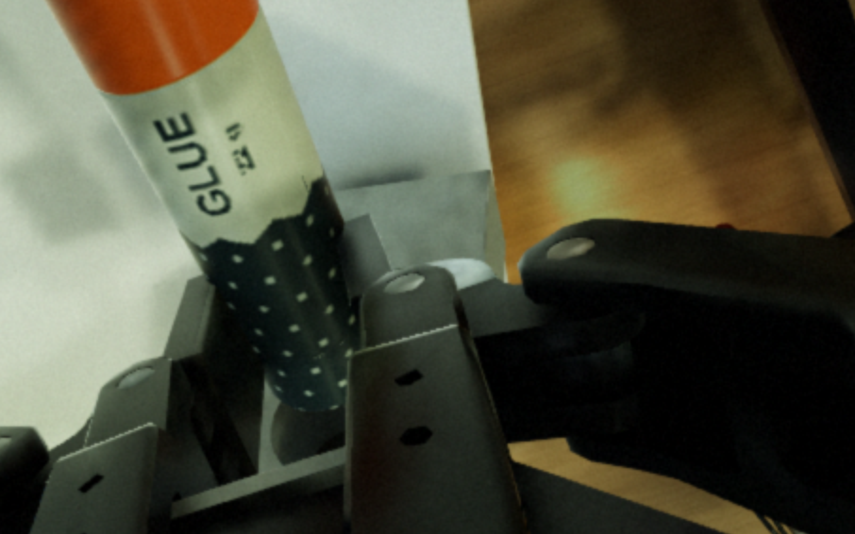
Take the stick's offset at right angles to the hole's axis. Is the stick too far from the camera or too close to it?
Too close to the camera, by 5 mm.
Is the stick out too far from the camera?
No
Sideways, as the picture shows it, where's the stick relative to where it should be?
Too far right
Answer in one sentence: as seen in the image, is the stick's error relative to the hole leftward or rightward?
Its error is rightward.
